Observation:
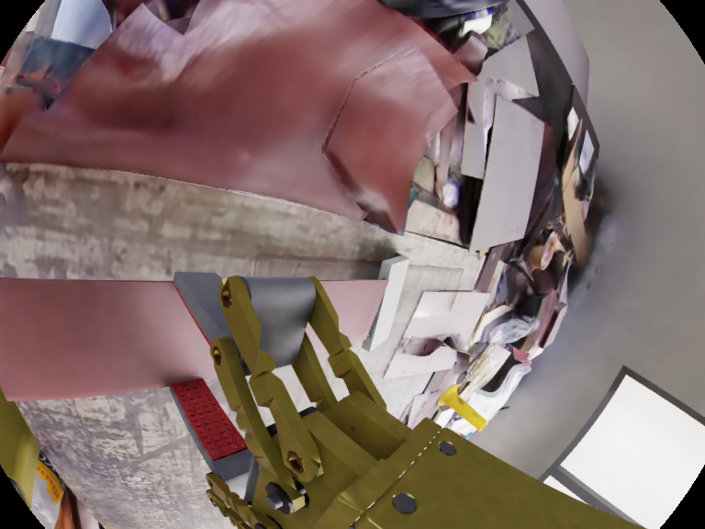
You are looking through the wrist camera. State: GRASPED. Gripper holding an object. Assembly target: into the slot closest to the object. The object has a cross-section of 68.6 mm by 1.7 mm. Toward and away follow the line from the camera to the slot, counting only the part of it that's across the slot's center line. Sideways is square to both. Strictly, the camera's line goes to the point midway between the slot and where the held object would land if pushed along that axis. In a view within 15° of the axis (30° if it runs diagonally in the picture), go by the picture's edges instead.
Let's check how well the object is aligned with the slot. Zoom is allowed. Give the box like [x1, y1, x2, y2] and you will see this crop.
[160, 170, 480, 490]
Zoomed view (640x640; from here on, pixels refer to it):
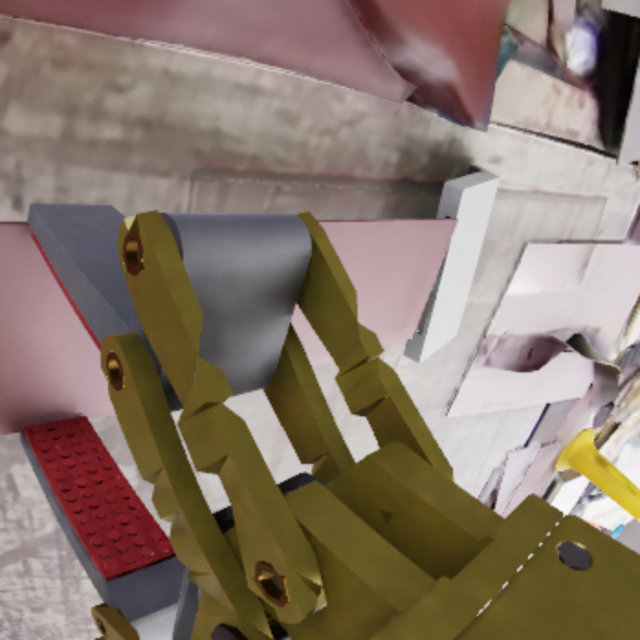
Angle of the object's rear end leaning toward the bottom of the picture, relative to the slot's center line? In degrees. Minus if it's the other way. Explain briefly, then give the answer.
Leading end at x=434, y=280
50 mm back along its center line: x=371, y=291
If it were straight, that would be at x=376, y=313
The difference has a component of 21.2 px toward the top of the picture
At about 2.31 px/mm, that's 21.2 / 2.31 = 9.2 mm
Its rear end leans asin(9.2 / 50) = 11° that way, so its leading end points toward the bottom of the picture
Answer: -11
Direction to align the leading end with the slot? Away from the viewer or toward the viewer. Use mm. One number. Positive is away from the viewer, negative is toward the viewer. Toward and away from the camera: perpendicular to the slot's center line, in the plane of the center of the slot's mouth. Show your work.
Leading end at x=434, y=280, slot at x=433, y=278
Gap along the axis ≈ 8.2 mm
Pushed straight in, it lands at x=442, y=275
Its miss has a component of 9.2 px toward the viewer
Scale that way ≈ 1.6 px/mm
Offset = 9.2 / 1.6 = 5.7 mm
Answer: 5.7
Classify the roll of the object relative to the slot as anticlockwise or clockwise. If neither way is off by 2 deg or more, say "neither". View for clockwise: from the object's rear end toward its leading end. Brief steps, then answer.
Across its leading end, its midline runs from x=411, y=336 to x=458, y=219
Matched to the slot, that would run from x=414, y=338 to x=455, y=217
So it's rolled about 4° clockwise
Answer: Clockwise
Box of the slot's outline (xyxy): [416, 215, 451, 335]
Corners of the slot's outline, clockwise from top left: x=445, y=215, x=451, y=217, x=421, y=335, x=416, y=332
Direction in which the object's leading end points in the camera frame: [0.61, 0.03, 0.79]
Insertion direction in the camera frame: [0.57, -0.15, 0.81]
